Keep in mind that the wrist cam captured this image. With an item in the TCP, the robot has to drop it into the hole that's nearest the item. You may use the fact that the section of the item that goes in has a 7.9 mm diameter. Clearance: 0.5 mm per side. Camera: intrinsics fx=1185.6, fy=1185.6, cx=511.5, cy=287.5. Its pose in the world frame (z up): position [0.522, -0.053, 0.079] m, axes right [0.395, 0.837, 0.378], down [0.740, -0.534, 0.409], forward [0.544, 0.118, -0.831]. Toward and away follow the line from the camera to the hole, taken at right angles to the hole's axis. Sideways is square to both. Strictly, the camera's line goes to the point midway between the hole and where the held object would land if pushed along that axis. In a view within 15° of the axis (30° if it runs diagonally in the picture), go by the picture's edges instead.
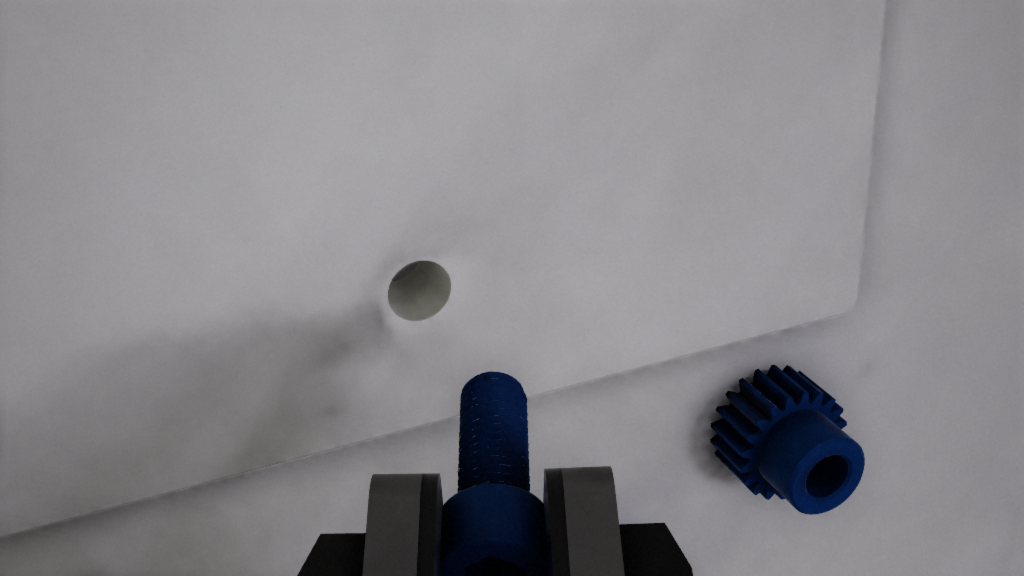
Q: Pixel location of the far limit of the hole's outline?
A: [436, 313]
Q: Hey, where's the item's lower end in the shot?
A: [493, 396]
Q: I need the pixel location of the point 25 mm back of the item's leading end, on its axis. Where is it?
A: [493, 559]
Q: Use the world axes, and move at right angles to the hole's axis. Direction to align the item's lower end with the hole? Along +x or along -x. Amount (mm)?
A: -x, 2 mm
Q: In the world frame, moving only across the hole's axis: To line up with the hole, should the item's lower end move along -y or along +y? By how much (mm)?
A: 0 mm
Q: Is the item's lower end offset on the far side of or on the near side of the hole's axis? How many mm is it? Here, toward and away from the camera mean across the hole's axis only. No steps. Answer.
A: far side, 2 mm
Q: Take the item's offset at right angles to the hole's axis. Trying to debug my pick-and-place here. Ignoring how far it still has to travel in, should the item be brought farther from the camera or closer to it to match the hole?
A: Closer
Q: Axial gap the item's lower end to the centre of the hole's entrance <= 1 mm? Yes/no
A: no
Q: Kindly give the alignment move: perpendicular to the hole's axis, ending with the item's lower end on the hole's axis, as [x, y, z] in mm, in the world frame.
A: [-1.6, 0.4, 0.0]
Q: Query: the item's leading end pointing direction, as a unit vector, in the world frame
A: [-0.01, 0.40, -0.92]
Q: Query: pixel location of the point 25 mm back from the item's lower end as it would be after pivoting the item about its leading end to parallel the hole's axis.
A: [582, 515]
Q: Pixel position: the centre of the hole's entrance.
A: [420, 291]
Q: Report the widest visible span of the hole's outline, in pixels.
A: 65 px
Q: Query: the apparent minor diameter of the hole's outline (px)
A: 55 px
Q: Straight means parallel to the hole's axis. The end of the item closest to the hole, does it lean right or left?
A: It leans right.
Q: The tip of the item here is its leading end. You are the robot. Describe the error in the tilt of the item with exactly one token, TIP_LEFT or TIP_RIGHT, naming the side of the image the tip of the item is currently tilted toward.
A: TIP_RIGHT
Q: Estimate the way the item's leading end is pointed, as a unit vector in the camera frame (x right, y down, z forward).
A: [-0.01, -0.60, 0.80]
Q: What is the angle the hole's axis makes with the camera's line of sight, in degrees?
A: 31°
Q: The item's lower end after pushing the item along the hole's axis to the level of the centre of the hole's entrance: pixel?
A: [422, 301]
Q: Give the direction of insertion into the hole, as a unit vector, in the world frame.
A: [0.00, 0.00, -1.00]
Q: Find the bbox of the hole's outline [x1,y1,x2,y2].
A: [388, 261, 450, 320]
